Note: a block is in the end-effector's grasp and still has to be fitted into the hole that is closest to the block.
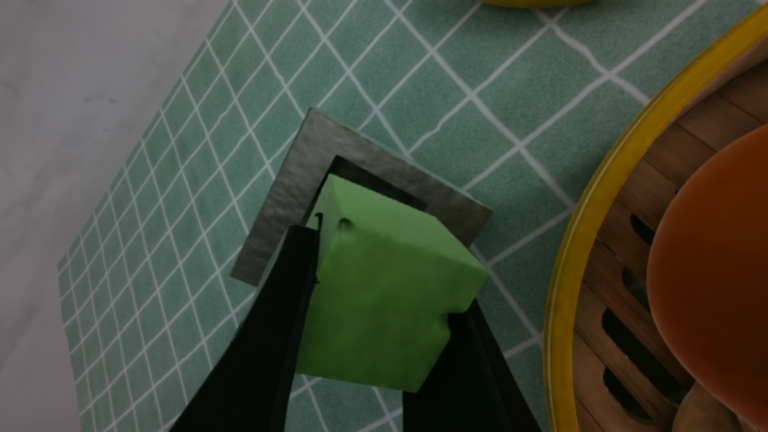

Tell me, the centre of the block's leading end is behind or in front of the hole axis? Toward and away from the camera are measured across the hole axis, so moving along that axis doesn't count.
In front
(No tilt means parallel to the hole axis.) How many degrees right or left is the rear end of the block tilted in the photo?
7° right.
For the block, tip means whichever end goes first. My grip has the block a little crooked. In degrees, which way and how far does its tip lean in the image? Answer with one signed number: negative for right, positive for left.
7°
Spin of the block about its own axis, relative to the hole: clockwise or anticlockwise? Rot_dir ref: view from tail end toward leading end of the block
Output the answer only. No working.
Anticlockwise
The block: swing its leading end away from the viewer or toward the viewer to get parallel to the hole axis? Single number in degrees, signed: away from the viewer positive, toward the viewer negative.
4
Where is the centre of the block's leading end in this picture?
[360, 248]
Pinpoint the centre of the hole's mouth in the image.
[359, 225]
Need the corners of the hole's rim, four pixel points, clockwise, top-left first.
[335, 153], [429, 204], [379, 286], [287, 246]
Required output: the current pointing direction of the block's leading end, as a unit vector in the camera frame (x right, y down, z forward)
[-0.24, -0.37, 0.90]
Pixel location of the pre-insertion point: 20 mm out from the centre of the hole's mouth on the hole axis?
[362, 248]
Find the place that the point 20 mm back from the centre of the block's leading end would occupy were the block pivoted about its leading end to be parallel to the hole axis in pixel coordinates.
[365, 284]
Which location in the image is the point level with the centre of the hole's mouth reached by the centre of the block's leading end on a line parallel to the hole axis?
[357, 221]
